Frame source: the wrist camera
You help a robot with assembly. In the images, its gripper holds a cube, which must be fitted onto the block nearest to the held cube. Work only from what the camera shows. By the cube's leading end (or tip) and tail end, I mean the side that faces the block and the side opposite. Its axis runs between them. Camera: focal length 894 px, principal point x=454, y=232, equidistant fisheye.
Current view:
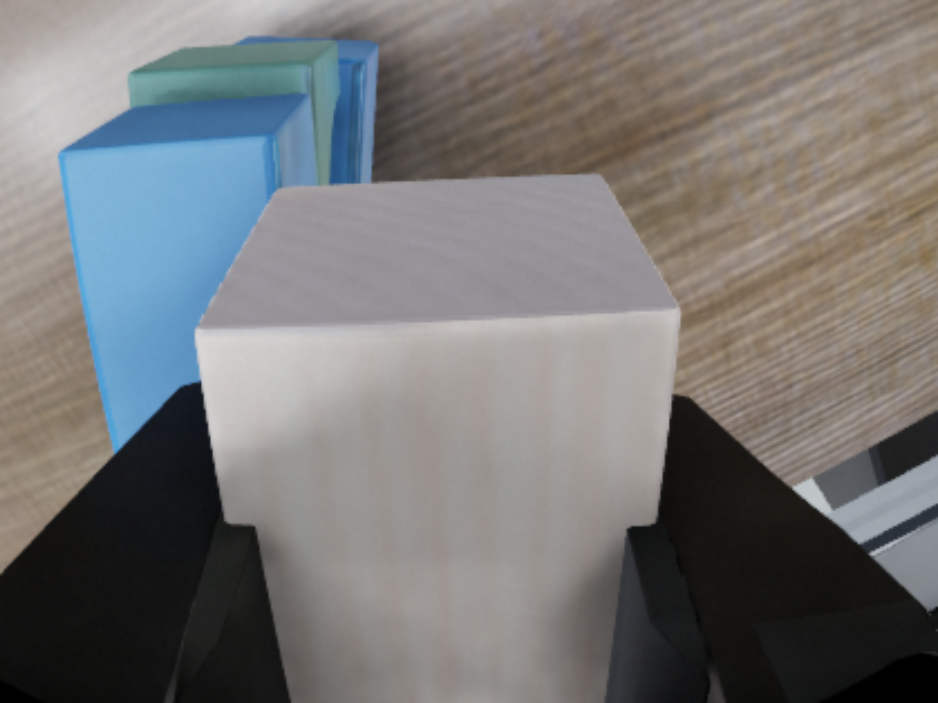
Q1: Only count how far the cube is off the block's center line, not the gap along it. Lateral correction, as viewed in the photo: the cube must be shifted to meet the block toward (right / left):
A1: Left

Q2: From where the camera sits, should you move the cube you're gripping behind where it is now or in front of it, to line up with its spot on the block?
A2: Behind

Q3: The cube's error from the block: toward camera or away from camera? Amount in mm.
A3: Toward camera, 13.4 mm.
